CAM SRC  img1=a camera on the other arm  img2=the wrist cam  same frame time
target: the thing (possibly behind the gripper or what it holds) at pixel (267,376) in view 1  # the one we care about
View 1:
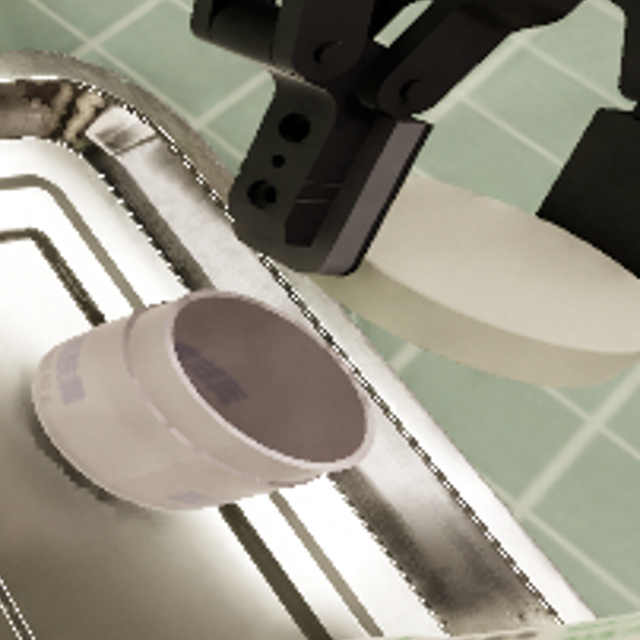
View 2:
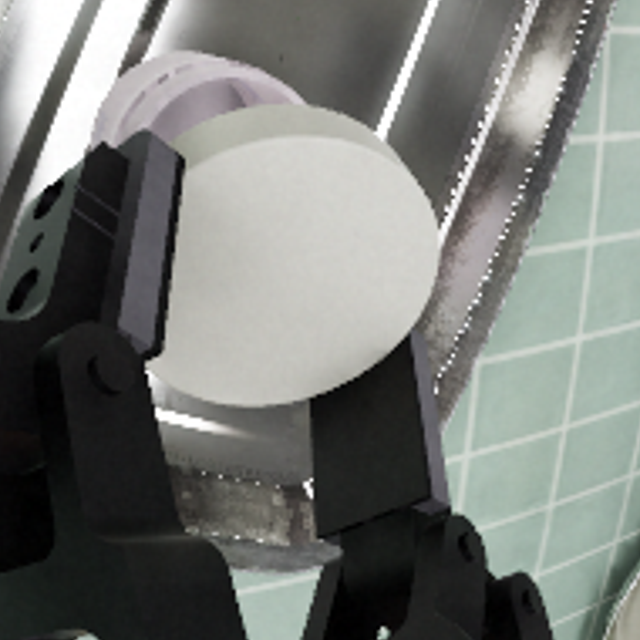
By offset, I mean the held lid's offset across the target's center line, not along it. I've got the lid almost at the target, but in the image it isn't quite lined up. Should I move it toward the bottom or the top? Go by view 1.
bottom

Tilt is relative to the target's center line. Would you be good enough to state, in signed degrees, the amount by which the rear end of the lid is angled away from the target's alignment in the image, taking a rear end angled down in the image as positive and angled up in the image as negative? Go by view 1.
-19°

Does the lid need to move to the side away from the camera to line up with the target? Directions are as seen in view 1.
No

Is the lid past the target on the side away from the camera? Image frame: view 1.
Yes
